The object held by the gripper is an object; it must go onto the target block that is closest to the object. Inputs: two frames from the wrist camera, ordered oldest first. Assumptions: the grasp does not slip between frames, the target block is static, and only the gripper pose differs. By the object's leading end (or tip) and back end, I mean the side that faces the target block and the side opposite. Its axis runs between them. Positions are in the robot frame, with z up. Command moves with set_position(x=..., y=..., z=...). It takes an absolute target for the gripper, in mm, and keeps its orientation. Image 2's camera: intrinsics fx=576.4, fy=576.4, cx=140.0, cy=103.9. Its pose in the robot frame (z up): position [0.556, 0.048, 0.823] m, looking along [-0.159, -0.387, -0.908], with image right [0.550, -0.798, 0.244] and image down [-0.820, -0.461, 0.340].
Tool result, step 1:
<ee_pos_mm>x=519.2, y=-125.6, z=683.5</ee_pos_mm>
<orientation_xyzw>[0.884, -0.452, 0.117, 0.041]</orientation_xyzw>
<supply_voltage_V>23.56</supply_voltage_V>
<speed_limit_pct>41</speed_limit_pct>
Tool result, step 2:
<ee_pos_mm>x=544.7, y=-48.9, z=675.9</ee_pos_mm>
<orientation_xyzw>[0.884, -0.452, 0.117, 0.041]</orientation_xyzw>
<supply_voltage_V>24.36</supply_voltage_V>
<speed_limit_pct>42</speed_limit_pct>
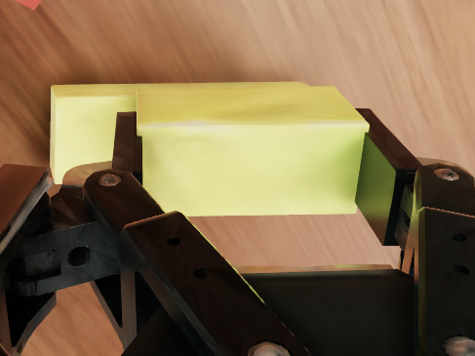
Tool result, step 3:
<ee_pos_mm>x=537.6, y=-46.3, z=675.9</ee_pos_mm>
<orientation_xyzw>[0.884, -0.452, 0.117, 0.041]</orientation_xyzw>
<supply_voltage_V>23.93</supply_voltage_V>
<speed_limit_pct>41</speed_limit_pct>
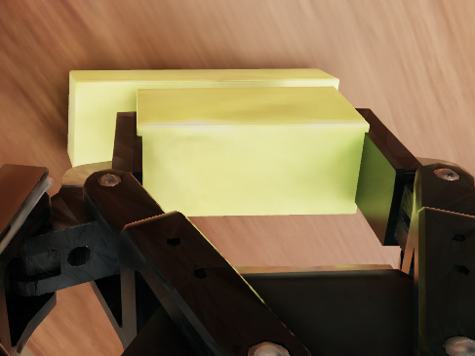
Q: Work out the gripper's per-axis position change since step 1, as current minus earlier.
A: x=18.4, y=79.3, z=-7.6
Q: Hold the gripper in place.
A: set_position(x=537.6, y=-46.3, z=675.9)
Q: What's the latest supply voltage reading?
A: 23.93 V
